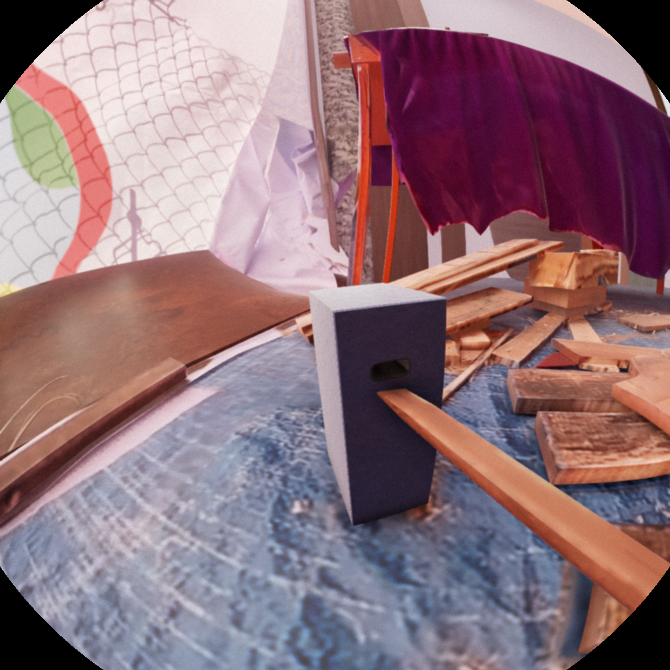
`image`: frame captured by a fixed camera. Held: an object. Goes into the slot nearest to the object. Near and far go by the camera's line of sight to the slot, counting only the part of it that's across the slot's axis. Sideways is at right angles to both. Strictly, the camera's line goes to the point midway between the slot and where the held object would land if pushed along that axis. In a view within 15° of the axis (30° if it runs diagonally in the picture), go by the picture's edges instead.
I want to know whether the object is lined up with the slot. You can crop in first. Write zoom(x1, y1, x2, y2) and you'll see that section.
zoom(340, 330, 490, 480)
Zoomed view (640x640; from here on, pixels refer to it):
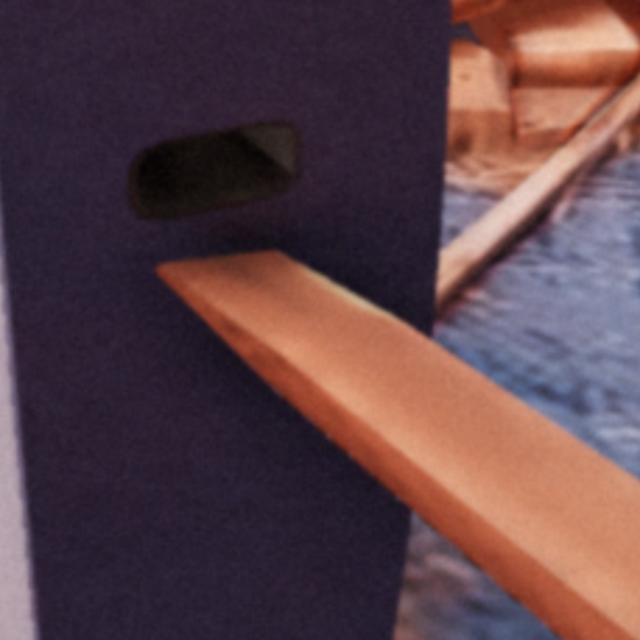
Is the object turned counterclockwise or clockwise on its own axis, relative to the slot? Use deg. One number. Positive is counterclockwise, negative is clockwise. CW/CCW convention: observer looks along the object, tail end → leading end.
-12
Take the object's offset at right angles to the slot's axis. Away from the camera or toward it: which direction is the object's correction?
Toward the camera.
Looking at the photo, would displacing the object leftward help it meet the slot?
No
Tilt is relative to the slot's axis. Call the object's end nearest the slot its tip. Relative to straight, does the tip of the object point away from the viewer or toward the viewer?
toward
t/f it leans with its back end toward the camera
false
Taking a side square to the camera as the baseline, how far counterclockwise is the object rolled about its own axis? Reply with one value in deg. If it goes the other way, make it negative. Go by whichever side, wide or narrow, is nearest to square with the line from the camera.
36
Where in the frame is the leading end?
(219, 261)
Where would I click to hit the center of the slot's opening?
(217, 170)
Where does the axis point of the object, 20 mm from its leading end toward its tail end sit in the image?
(404, 409)
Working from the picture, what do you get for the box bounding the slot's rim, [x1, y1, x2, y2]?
[137, 126, 292, 214]
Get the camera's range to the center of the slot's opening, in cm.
8.3 cm
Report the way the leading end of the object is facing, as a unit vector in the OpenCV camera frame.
[-0.38, -0.28, 0.88]
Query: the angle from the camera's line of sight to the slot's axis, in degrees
33°
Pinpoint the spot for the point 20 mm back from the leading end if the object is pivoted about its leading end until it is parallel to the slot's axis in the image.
(357, 412)
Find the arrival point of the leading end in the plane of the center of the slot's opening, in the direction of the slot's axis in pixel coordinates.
(208, 249)
